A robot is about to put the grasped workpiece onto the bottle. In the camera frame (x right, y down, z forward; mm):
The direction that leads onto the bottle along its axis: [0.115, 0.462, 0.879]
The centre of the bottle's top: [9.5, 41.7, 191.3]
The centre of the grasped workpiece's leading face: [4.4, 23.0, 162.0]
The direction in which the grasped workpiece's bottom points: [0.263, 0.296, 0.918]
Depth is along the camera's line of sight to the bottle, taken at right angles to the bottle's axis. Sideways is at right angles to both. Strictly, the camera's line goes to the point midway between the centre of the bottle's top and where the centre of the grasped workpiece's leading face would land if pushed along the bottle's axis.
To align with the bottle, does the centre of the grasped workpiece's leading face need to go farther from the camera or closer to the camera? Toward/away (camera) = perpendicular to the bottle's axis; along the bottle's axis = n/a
closer

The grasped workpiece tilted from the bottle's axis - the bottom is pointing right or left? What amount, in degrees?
10.7° right

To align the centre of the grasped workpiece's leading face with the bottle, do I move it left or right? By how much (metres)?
0.0004 m right

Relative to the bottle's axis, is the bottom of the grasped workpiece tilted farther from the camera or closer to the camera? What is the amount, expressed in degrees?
7.3° farther
